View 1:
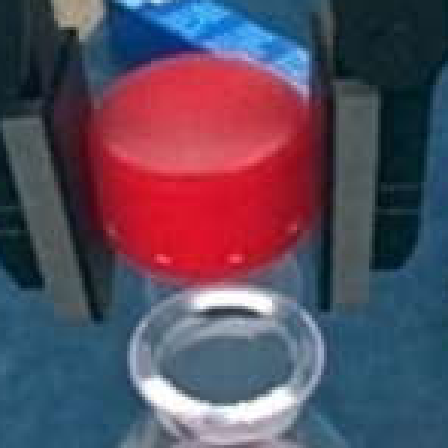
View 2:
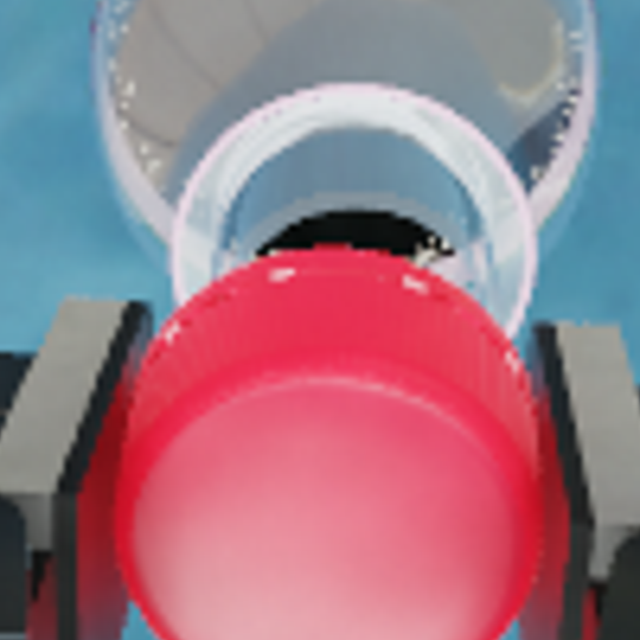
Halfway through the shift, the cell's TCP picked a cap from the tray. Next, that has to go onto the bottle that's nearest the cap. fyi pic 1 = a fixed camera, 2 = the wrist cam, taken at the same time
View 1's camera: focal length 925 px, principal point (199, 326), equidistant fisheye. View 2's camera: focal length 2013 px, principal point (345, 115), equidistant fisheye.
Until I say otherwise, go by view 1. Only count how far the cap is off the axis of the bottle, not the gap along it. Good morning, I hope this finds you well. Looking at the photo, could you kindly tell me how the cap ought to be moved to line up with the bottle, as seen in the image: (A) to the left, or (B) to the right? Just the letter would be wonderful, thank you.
B

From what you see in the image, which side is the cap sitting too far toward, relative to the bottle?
The left

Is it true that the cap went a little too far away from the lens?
No

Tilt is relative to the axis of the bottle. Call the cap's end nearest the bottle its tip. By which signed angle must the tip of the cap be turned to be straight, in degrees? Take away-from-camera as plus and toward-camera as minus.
-4°

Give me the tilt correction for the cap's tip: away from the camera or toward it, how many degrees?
Toward the camera, 4°

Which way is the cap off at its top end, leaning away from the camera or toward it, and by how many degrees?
Toward the camera, 4°
